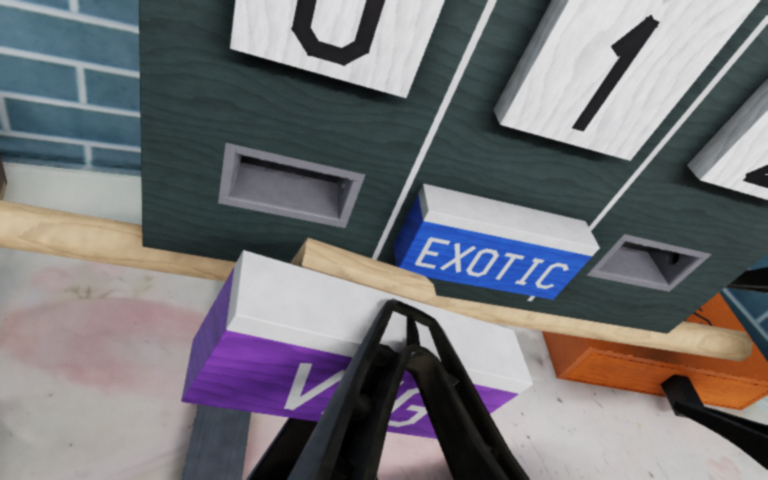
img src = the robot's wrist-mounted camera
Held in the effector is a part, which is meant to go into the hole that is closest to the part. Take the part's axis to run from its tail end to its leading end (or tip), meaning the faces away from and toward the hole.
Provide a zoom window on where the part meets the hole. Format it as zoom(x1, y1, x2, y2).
zoom(190, 40, 560, 410)
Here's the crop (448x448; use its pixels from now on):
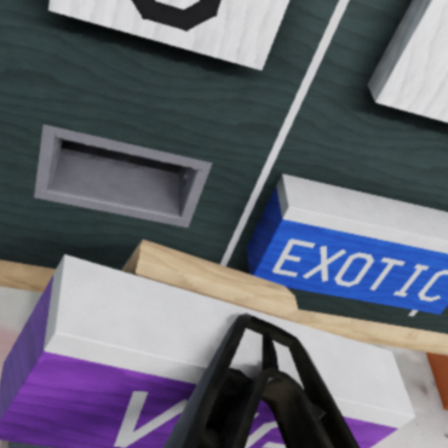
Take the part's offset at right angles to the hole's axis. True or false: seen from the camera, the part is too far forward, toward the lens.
True
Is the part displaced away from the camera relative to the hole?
No
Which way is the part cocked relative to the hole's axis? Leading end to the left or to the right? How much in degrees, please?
3 deg left
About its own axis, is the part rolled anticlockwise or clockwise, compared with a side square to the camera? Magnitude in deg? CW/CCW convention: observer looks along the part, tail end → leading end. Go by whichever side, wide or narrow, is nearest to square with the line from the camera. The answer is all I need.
33 deg clockwise
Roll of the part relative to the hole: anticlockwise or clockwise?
Clockwise
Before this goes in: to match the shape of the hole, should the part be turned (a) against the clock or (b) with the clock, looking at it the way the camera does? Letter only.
a
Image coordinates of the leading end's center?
[201, 283]
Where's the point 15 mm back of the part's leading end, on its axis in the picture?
[206, 336]
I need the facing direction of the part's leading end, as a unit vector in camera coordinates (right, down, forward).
[-0.12, -0.70, 0.70]
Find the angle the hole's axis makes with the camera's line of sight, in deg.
39
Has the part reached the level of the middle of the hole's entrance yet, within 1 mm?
No
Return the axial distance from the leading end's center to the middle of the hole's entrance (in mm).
53.6
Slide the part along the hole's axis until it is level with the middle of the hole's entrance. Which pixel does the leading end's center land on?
[197, 148]
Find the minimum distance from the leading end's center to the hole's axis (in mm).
26.1
